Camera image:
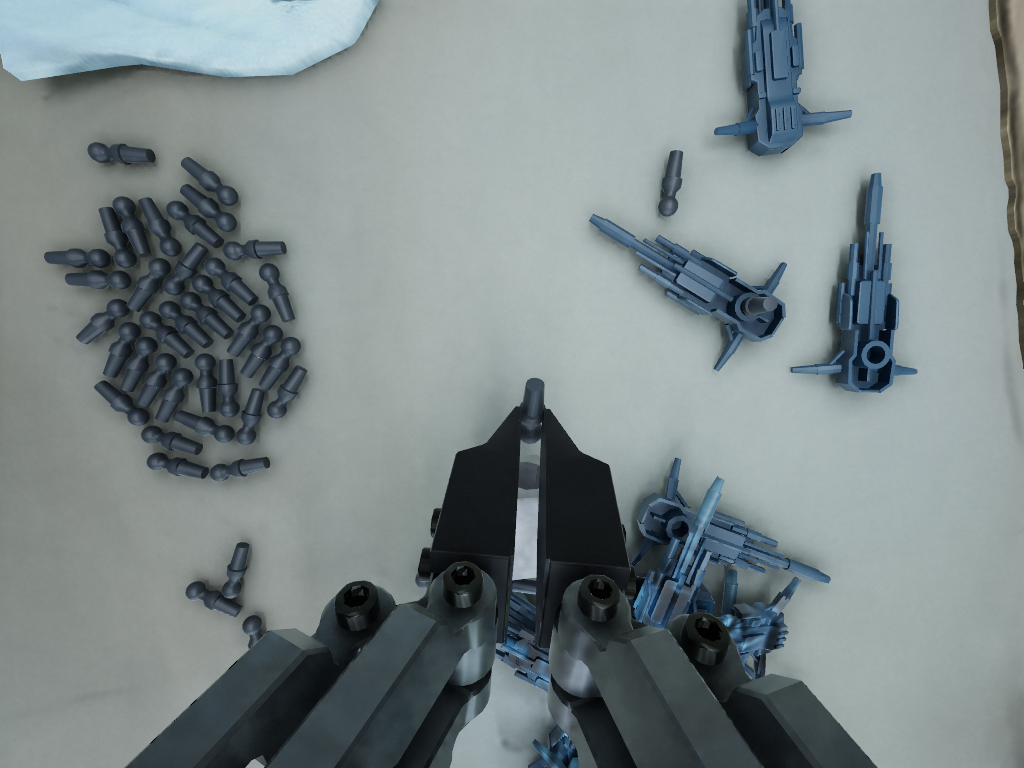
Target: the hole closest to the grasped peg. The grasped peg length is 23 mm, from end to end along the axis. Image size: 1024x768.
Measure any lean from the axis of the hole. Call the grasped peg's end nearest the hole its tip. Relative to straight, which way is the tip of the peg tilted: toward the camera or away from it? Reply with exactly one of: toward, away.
away
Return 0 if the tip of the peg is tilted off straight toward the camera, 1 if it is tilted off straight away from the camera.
1
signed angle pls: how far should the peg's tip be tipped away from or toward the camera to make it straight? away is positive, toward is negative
-20°
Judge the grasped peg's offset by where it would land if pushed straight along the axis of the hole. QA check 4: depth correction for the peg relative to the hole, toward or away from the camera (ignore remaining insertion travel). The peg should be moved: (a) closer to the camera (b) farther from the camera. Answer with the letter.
a
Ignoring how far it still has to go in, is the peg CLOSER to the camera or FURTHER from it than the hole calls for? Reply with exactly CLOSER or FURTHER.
FURTHER
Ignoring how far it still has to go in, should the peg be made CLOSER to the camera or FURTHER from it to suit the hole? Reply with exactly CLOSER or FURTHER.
CLOSER
